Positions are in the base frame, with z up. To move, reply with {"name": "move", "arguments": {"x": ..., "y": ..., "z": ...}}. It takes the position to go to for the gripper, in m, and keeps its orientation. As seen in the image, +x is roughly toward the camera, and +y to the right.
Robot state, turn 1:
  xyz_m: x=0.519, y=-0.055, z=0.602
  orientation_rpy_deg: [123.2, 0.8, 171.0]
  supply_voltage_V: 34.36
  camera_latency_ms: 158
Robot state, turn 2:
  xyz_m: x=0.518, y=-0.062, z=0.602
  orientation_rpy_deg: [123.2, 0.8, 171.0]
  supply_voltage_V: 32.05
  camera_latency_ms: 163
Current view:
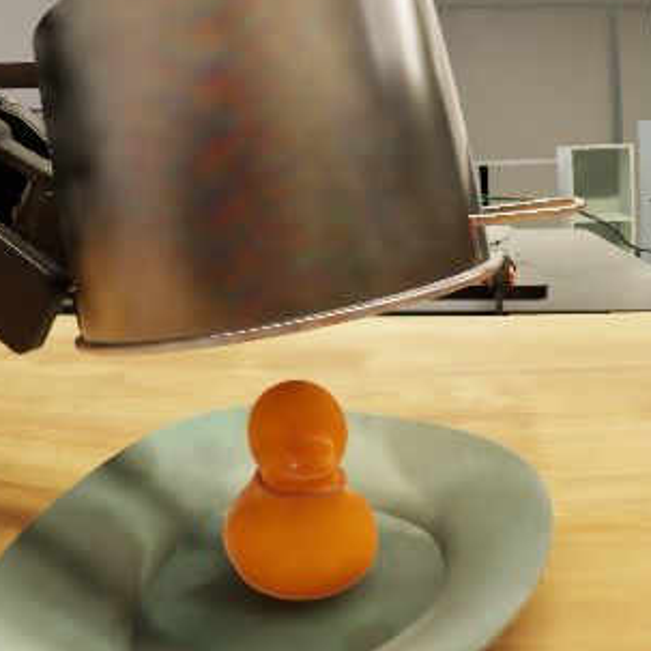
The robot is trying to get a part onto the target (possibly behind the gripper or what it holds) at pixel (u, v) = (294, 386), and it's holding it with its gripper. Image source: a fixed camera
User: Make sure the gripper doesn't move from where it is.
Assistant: {"name": "move", "arguments": {"x": 0.518, "y": -0.062, "z": 0.602}}
